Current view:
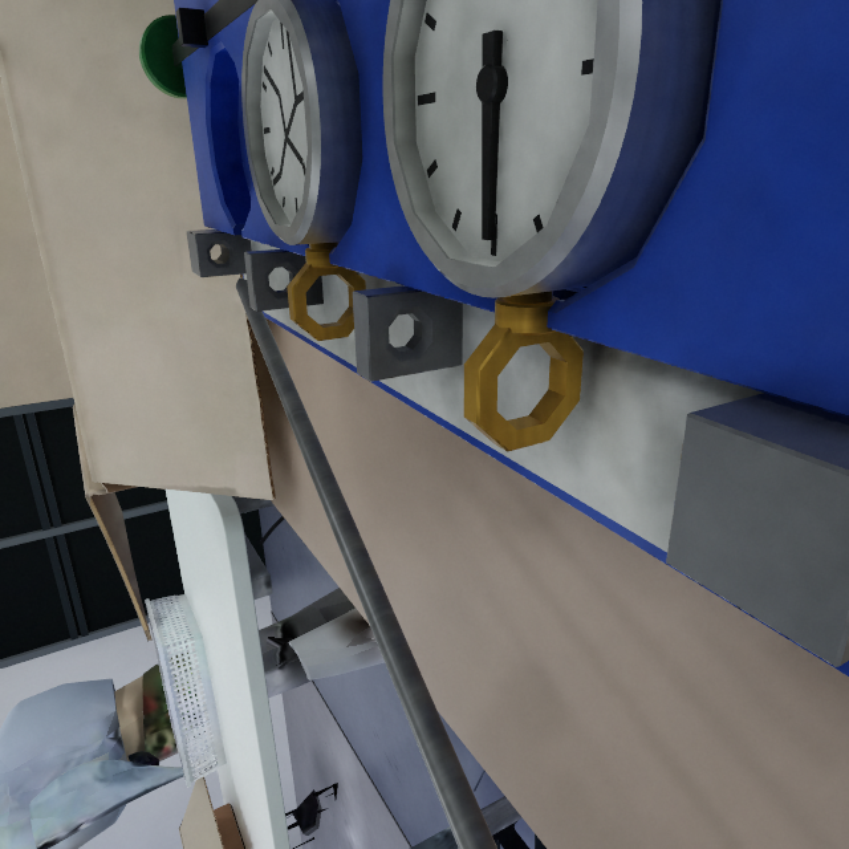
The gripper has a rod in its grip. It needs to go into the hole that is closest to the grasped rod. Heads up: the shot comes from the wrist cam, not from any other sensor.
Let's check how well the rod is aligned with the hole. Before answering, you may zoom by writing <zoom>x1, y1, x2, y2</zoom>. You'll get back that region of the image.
<zoom>170, 210, 310, 350</zoom>
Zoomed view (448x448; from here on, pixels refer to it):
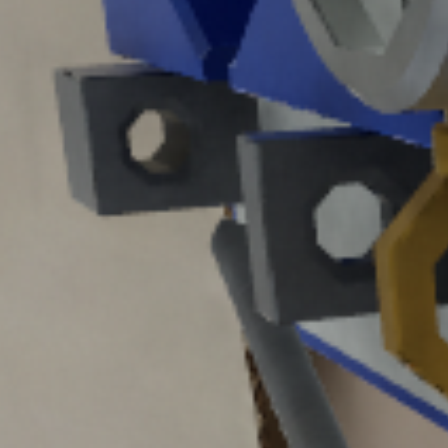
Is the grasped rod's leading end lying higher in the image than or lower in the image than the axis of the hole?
Lower
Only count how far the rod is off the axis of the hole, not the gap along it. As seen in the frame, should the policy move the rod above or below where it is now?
Above
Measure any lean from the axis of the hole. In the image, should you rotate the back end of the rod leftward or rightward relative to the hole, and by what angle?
Rightward, 5°
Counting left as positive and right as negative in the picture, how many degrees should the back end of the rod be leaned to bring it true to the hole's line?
-5°
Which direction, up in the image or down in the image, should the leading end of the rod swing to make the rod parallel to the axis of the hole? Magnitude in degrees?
Down, 17°
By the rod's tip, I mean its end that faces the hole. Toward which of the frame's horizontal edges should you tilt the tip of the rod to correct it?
Toward the bottom edge
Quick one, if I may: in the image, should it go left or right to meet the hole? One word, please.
left
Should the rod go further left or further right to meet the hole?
left
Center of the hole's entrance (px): (162, 142)
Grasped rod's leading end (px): (226, 224)
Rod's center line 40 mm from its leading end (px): (301, 405)
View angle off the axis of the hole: 14°
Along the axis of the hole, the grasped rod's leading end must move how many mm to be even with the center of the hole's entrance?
Can't tell exactly when looking along the axis: probably 0 to 17 mm. A side view would settle it.
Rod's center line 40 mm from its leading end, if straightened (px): (336, 280)
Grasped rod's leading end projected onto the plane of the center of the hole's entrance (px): (198, 210)
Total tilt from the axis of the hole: 18°
